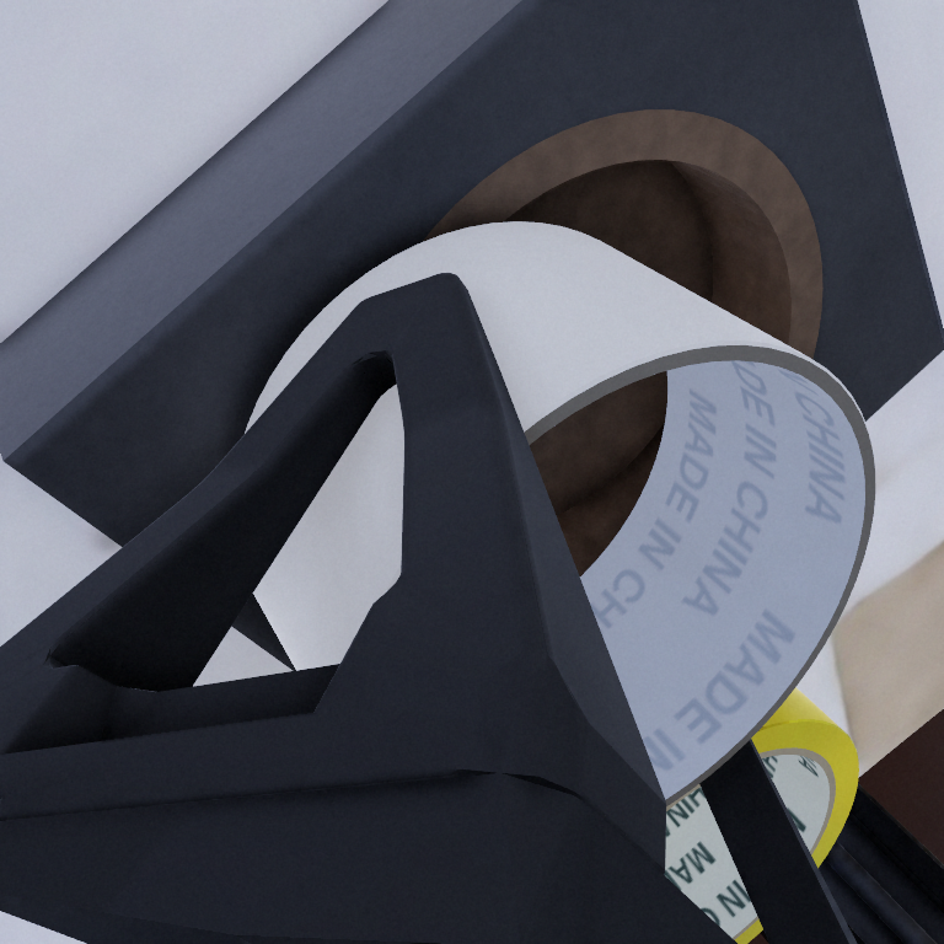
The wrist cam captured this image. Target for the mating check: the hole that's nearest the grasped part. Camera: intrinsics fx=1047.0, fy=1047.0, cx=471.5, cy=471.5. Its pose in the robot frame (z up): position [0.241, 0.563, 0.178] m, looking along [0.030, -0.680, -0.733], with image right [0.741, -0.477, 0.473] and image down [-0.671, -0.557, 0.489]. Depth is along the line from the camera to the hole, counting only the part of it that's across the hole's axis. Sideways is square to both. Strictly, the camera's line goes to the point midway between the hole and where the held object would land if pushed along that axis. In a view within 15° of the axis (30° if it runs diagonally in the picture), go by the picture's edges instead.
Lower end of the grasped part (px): [476, 466]
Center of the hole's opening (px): [604, 401]
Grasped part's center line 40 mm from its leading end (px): [618, 608]
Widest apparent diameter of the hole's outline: 489 px
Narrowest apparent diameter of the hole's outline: 342 px
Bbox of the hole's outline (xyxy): [386, 159, 789, 599]
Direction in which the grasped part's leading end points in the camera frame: [-0.47, -0.48, 0.74]
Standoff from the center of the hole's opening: 3.0 mm
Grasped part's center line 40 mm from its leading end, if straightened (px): [618, 611]
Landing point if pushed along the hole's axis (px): [467, 457]

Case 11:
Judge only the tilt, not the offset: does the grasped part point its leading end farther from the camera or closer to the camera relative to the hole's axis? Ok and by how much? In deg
Farther, 1°

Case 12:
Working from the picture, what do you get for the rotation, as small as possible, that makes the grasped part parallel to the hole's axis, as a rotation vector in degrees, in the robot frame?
[1, 0, 0]

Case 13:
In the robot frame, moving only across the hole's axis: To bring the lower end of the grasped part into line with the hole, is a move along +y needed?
No

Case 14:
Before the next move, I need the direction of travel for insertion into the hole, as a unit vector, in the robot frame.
[0.00, 0.00, -1.00]

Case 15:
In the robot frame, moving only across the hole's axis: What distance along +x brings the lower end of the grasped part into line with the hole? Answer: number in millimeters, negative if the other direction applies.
24.2

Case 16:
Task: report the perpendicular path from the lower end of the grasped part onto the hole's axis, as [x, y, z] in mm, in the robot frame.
[24.2, -11.7, 0.0]

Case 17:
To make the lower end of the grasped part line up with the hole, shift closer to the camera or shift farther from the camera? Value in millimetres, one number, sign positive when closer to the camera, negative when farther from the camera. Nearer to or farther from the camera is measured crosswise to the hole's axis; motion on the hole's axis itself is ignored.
-15.2

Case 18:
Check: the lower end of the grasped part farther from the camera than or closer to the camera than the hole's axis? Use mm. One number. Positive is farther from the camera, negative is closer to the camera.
-15.2

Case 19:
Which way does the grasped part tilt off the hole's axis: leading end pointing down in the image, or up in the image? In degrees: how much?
0°

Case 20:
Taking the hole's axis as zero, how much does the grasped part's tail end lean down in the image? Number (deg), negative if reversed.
0
